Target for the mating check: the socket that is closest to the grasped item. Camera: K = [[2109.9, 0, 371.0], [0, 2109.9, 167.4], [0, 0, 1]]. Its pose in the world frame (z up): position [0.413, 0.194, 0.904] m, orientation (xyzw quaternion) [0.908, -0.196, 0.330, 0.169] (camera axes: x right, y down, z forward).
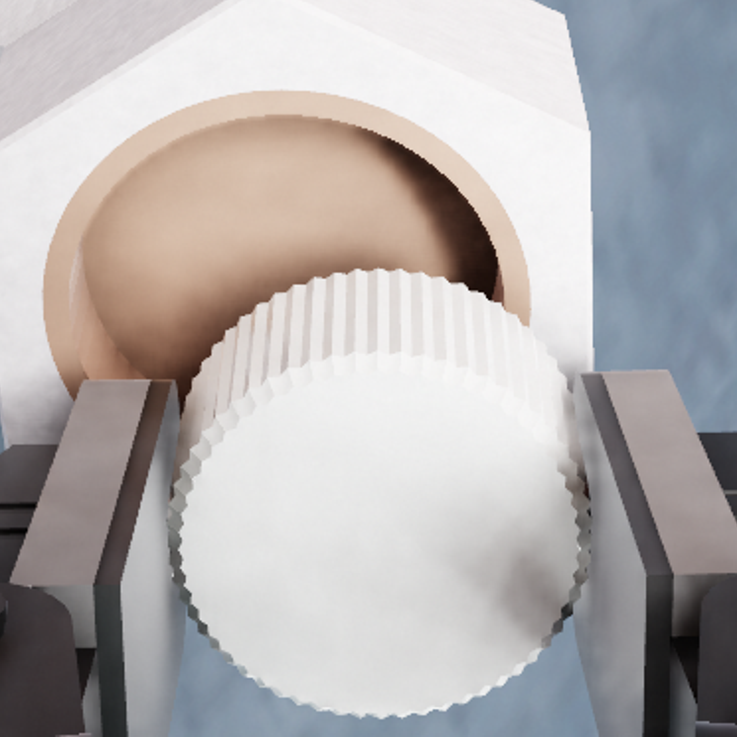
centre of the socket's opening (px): (287, 311)
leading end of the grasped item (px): (379, 450)
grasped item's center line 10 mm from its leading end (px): (379, 519)
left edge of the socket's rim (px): (68, 306)
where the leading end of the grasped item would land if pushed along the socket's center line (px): (379, 433)
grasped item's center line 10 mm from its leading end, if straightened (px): (380, 528)

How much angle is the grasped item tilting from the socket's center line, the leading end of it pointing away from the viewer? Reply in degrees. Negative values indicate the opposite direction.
5

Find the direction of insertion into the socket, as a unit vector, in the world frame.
[0.69, 0.00, -0.73]

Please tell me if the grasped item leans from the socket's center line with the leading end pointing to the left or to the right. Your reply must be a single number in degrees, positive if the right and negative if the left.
1

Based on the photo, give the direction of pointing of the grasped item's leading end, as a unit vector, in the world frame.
[0.67, -0.08, -0.73]

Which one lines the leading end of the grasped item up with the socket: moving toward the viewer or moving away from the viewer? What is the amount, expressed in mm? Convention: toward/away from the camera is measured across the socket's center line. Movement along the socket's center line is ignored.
10.8 mm toward

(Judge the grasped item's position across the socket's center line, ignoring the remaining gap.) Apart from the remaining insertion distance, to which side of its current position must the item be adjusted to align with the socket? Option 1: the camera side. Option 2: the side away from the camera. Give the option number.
1

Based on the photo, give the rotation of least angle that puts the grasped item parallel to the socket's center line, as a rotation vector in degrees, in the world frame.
[3, -1, 3]

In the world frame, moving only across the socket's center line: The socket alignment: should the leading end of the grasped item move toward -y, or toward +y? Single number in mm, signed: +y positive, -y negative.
12.4
